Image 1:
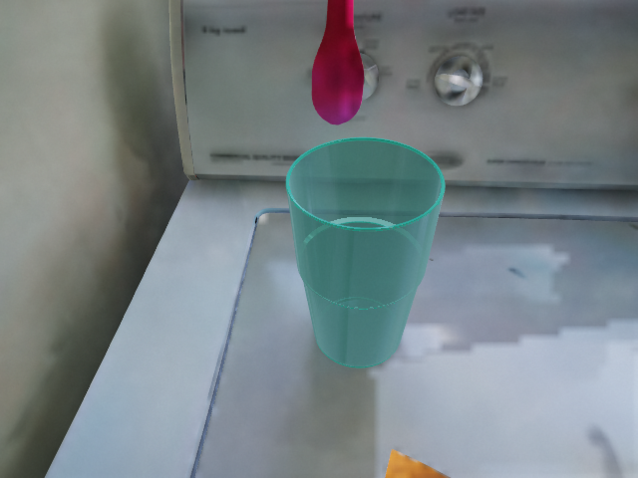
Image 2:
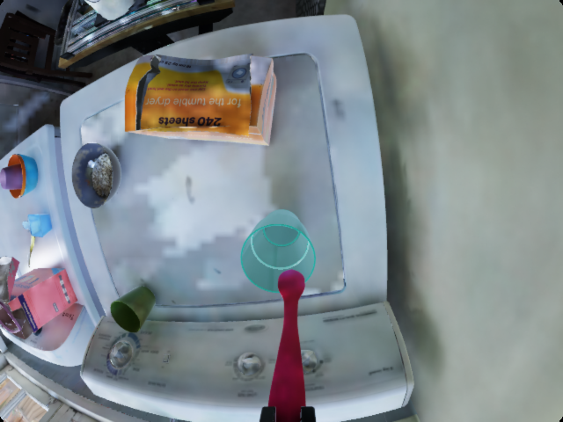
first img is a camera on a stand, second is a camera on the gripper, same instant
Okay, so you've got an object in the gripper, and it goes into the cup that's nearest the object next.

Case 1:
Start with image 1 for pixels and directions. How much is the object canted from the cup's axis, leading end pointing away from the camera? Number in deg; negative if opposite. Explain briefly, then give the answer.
If it were straight, the object would be seen about 61° from end-on
It's seen about 68° from end-on
Its back end leans 68 - 61 = 7° away from the camera, so its leading end points toward the camera
Answer: -7
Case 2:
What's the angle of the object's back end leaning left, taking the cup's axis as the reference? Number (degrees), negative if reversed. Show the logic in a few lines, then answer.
Leading end at (334, 124)
50 mm back along its center line: (339, 15)
If it were straight, that would be at (334, 18)
The difference has a component of 4.4 px right
At about 2.32 px/mm, that's 4.4 / 2.32 = 1.9 mm
Its back end leans asin(1.9 / 50) = 2° that way, so its leading end points left
Answer: -2
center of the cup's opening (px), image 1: (364, 177)
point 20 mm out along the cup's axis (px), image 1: (365, 146)
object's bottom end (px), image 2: (291, 270)
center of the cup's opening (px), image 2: (277, 260)
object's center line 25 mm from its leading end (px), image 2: (291, 284)
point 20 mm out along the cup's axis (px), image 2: (276, 268)
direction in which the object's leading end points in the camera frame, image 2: [0.05, -0.32, 0.95]
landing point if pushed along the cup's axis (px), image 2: (291, 257)
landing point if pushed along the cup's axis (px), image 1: (334, 178)
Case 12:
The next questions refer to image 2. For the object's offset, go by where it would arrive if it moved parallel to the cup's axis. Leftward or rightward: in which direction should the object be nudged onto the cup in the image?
Leftward
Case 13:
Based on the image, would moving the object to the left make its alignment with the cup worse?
No
